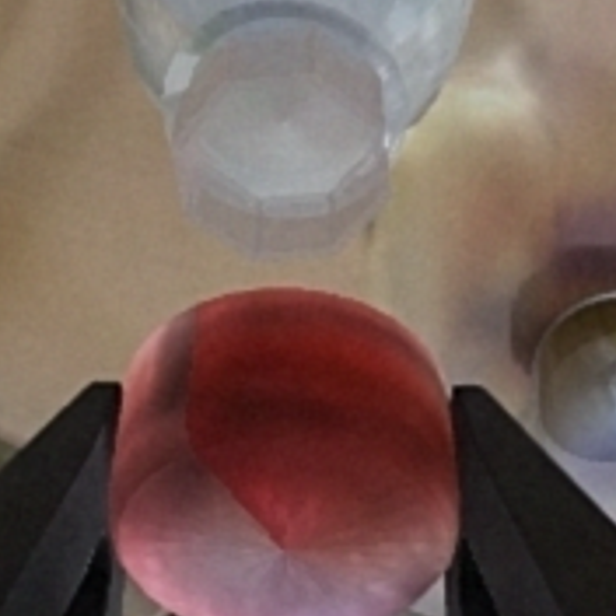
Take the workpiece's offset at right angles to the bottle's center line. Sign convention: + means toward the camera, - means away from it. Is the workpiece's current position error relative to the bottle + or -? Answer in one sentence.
The error is -.
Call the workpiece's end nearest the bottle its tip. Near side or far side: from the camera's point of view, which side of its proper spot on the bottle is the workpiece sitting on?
Far side
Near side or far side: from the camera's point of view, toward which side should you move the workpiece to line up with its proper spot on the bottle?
Near side
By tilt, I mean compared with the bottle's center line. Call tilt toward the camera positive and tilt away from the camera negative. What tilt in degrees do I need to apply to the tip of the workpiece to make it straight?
-3°
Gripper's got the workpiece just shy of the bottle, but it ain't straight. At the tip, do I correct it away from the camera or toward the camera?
Away
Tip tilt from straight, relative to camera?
3° toward the camera.
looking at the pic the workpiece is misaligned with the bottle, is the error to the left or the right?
to the right
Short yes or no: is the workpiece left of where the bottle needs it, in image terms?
No
